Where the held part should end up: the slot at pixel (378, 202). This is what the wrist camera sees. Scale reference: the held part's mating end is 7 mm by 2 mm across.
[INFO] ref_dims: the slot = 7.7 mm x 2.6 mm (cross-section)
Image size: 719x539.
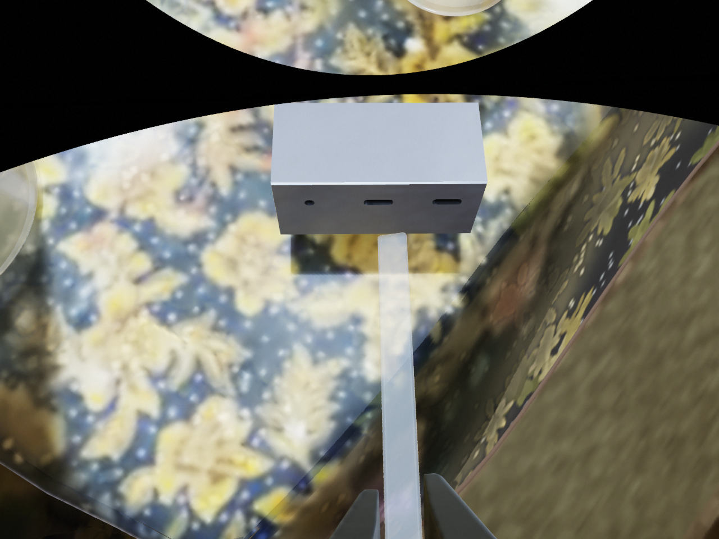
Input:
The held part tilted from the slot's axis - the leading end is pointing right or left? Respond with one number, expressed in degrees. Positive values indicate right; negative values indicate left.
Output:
0
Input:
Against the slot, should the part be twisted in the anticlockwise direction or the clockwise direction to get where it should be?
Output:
clockwise
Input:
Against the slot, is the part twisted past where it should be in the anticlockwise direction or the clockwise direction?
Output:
anticlockwise
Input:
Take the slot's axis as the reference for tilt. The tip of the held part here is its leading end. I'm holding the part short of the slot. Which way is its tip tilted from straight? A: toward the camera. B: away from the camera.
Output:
B
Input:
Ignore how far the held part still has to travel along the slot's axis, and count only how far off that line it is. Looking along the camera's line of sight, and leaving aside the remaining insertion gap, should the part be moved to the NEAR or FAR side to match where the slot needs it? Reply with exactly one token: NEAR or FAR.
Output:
FAR
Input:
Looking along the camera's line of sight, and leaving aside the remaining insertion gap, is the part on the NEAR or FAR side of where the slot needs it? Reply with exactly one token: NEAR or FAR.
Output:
NEAR
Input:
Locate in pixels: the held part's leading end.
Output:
[392, 235]
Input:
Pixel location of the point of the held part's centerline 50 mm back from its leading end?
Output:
[400, 438]
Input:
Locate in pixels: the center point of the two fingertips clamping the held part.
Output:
[401, 509]
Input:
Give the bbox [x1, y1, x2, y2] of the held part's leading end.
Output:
[377, 231, 406, 238]
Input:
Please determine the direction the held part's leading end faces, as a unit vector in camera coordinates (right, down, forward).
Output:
[-0.01, -0.85, 0.53]
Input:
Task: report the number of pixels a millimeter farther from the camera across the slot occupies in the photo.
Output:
2.0
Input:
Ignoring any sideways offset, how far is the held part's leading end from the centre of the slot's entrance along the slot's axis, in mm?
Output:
14 mm
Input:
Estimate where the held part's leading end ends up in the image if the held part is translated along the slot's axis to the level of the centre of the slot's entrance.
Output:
[389, 184]
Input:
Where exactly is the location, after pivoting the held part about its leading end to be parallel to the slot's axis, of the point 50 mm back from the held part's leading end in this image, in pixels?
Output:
[401, 445]
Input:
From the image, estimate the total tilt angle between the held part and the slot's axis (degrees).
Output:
6°
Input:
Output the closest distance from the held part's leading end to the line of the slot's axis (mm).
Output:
9 mm
